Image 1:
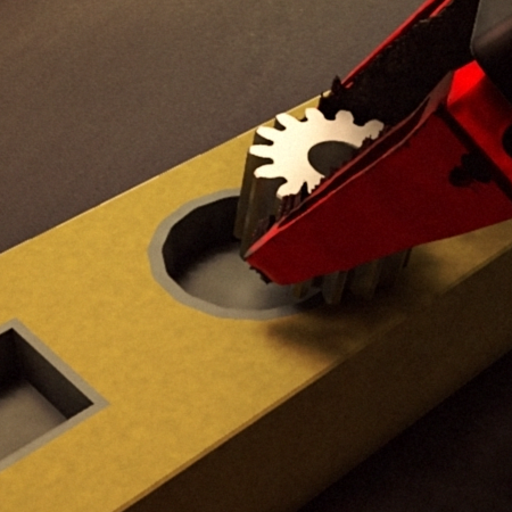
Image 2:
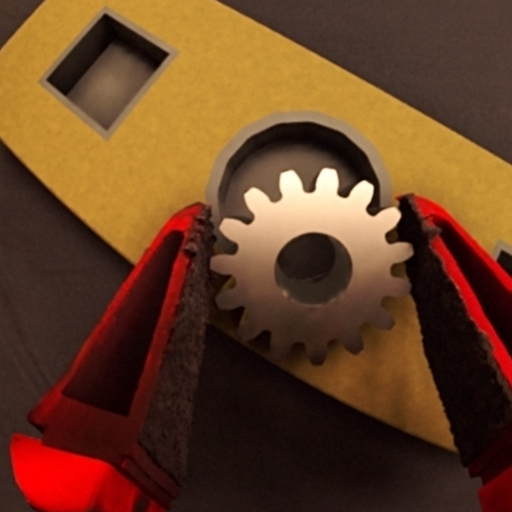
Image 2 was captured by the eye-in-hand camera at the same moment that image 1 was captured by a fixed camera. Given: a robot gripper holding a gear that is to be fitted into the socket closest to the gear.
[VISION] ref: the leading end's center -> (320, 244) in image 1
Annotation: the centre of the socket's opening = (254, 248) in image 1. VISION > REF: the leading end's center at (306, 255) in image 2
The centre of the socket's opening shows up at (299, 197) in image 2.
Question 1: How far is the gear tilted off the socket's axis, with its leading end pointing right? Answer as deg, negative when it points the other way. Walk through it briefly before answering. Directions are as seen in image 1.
Leading end at (320, 244)
20 mm back along its center line: (336, 178)
If it were straight, that would be at (322, 176)
The difference has a component of 14.0 px right
At about 4.36 px/mm, that's 14.0 / 4.36 = 3.2 mm
Its top leans asin(3.2 / 20) = 9° that way, so its leading end points left
Answer: -9

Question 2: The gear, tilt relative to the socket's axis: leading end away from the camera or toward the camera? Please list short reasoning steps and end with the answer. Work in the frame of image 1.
Leading end at (320, 244)
20 mm back along its center line: (336, 178)
If it were straight, that would be at (322, 176)
The difference has a component of 1.8 px toward the camera
At about 2.51 px/mm, that's 1.8 / 2.51 = 0.7 mm
Its top leans asin(0.7 / 20) = 2° that way, so its leading end points away from the camera
Answer: Away

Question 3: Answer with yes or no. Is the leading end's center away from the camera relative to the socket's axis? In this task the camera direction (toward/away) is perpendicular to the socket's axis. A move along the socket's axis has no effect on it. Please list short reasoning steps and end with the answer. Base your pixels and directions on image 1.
Leading end at (320, 244), socket at (254, 248)
Gap along the axis ≈ 3.4 mm
Pushed straight in, it lands at (320, 255)
Its miss has a component of 6.4 px toward the camera
Scale that way ≈ 2.58 px/mm
Offset = 6.4 / 2.58 = 2.5 mm
Answer: No
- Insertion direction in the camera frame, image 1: [0.01, 0.79, 0.61]
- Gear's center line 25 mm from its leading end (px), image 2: (313, 269)
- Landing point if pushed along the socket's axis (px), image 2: (305, 256)
